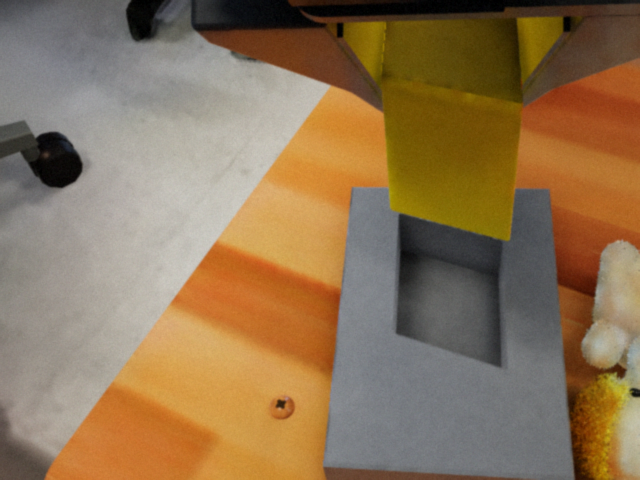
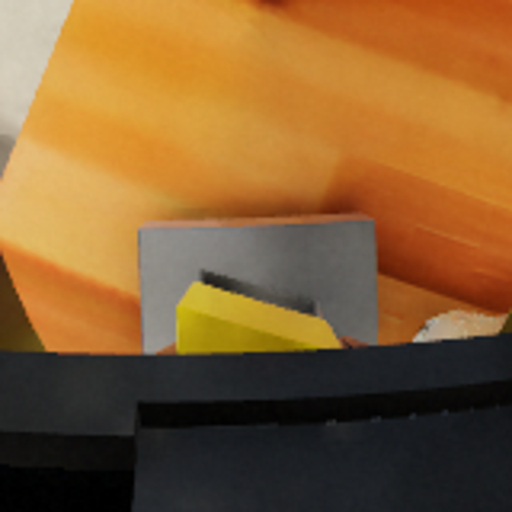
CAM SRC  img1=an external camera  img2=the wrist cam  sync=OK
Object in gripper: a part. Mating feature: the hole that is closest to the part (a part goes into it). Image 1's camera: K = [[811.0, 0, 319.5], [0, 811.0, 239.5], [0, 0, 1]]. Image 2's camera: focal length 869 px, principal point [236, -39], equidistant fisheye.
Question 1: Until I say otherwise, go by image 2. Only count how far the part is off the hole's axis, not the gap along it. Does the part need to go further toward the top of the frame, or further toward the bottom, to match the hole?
Further toward the bottom
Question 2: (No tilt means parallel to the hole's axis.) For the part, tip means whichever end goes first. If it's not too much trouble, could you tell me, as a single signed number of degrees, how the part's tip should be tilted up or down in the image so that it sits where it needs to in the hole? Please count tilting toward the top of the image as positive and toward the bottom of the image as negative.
+3°
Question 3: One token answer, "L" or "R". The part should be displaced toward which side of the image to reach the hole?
R
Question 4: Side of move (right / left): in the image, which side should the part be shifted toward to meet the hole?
Right
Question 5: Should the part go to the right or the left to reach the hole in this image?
The right
